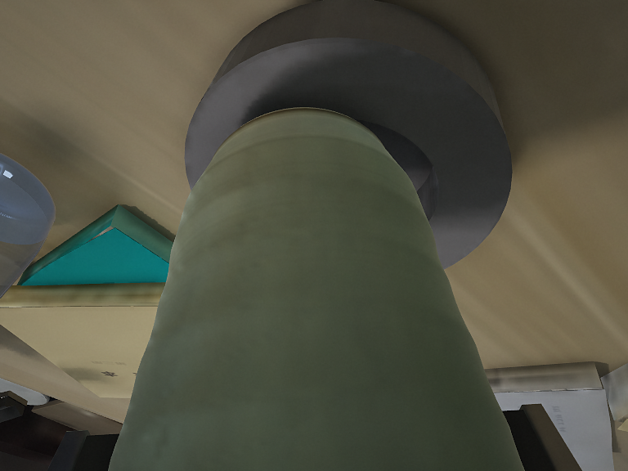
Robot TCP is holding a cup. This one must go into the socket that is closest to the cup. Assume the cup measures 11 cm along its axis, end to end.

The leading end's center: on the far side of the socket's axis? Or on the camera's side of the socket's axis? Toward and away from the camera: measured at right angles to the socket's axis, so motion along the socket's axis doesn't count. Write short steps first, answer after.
Leading end at (299,181), socket at (340,197)
Gap along the axis ≈ 10.5 mm
Pushed straight in, it lands at (304,162)
Its miss has a component of 28.3 px towards the camera
Scale that way ≈ 1.97 px/mm
Offset = 28.3 / 1.97 = 14.4 mm
=> Camera's side
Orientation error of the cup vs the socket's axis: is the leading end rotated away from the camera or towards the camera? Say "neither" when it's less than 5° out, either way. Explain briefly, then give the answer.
If it were straight, the cup would be seen about 42° from end-on
It's seen about 41° from end-on
Its back end leans 42 - 41 = 1° towards the camera, so its leading end points away from the camera
=> neither
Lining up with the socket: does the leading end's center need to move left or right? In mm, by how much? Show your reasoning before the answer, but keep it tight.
Leading end at (299,181), socket at (340,197)
Gap along the axis ≈ 10.5 mm
Pushed straight in, it lands at (304,162)
Its miss has a component of 42.0 px left
Scale that way ≈ 2.61 px/mm
Offset = 42.0 / 2.61 = 16.1 mm
=> Right, 16.1 mm
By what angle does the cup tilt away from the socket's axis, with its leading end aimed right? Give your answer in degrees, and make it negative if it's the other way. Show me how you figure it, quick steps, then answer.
Leading end at (299,181)
50 mm back along its center line: (305,299)
If it were straight, that would be at (270,299)
The difference has a component of 34.5 px right
At about 3.62 px/mm, that's 34.5 / 3.62 = 9.5 mm
Its back end leans asin(9.5 / 50) = 11° that way, so its leading end points left
=> -11
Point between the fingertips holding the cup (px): (308,395)
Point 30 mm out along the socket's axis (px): (331,256)
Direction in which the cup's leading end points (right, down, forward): [-0.06, -0.74, 0.67]
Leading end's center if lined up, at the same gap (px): (337,216)
